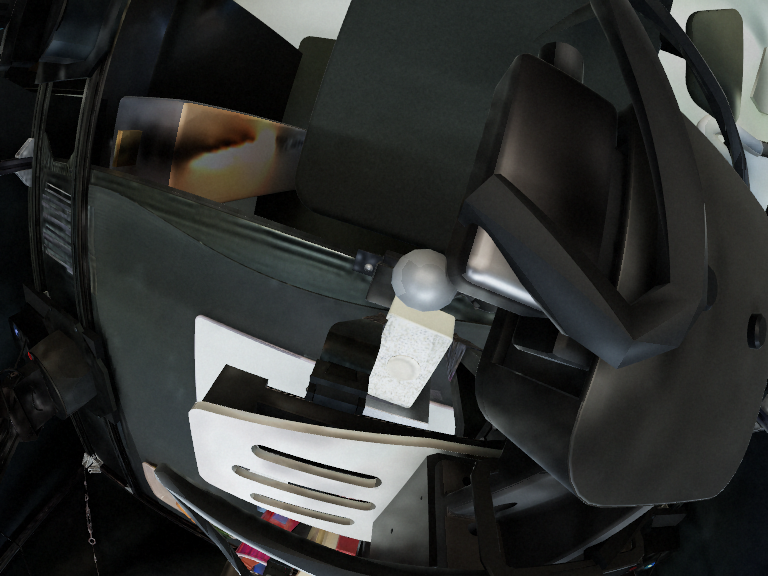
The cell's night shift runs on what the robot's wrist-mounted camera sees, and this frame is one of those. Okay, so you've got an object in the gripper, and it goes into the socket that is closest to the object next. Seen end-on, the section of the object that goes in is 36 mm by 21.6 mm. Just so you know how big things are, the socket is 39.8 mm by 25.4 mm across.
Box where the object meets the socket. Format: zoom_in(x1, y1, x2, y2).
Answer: zoom_in(280, 250, 460, 430)
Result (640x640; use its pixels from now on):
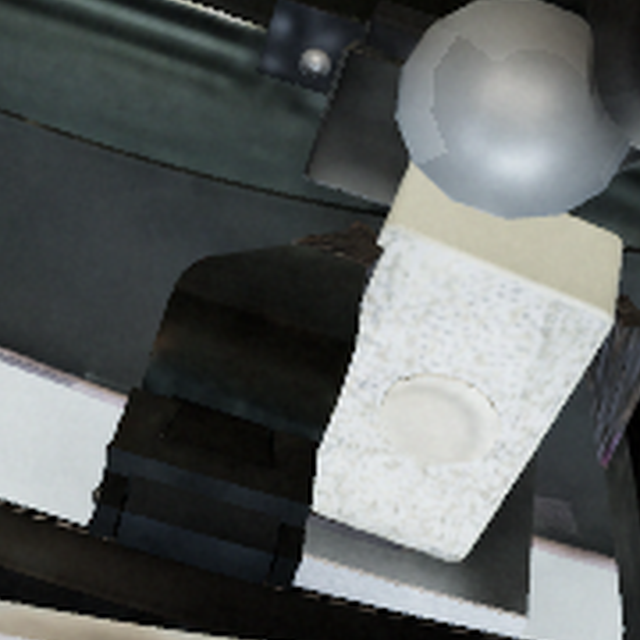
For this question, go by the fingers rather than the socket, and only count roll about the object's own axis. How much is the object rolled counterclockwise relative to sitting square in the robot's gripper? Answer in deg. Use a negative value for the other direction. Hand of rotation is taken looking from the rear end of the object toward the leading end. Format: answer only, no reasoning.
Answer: -8.1
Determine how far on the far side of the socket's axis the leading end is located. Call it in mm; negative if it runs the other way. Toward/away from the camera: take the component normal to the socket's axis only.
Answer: -1.4
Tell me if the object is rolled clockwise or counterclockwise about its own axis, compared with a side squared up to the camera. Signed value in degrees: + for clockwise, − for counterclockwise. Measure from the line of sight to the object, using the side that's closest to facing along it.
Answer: -4.7
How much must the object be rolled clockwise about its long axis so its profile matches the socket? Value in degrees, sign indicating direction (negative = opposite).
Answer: -2.7
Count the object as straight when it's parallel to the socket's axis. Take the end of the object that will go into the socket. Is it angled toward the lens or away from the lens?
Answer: Away from the lens
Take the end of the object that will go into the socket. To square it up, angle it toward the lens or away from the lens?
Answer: Toward the lens
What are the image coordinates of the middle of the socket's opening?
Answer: (324, 486)
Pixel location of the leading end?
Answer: (385, 494)
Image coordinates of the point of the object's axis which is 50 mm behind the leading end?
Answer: (465, 314)
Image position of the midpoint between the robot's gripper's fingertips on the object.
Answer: (481, 279)
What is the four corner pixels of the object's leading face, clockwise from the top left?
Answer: (316, 425), (479, 485), (458, 566), (284, 502)
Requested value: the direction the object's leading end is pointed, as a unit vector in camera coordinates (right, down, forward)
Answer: [-0.26, 0.80, 0.55]
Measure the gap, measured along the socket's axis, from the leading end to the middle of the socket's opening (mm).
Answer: 4.0 mm
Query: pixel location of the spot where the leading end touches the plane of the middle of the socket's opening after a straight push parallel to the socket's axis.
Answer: (379, 509)
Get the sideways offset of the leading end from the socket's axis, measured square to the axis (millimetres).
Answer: 11.8 mm
